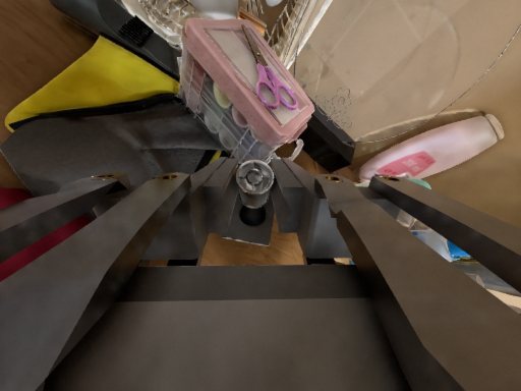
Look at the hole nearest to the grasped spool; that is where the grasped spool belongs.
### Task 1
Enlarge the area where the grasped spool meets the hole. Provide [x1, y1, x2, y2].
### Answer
[210, 140, 320, 250]
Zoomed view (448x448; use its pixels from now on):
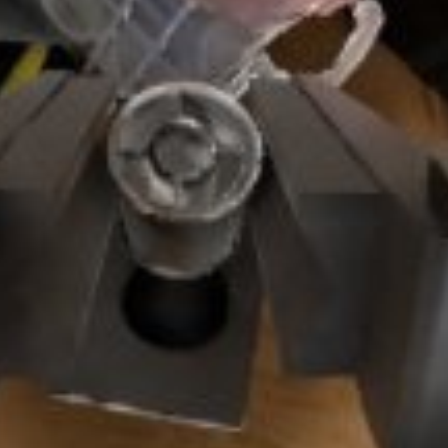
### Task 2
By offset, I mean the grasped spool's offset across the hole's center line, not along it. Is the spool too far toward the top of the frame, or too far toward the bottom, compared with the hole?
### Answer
Too far toward the top
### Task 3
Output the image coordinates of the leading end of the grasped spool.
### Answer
(181, 220)
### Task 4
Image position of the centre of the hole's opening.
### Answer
(176, 291)
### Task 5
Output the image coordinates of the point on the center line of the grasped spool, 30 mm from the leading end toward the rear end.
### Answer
(183, 157)
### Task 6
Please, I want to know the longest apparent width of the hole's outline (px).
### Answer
117 px
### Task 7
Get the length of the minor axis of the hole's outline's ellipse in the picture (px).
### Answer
113 px
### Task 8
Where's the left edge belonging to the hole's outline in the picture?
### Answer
(117, 291)
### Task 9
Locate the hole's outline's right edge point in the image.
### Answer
(234, 292)
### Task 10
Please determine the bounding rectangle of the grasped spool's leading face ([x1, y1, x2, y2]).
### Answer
[119, 164, 242, 279]
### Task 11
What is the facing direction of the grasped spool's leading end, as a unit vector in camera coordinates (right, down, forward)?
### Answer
[-0.05, 0.33, 0.94]
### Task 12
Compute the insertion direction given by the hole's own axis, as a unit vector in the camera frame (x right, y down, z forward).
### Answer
[-0.05, 0.32, 0.95]
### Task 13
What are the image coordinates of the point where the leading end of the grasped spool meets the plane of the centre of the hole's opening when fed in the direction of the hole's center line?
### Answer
(180, 241)
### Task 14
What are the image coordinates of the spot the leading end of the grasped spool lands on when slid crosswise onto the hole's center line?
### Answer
(176, 275)
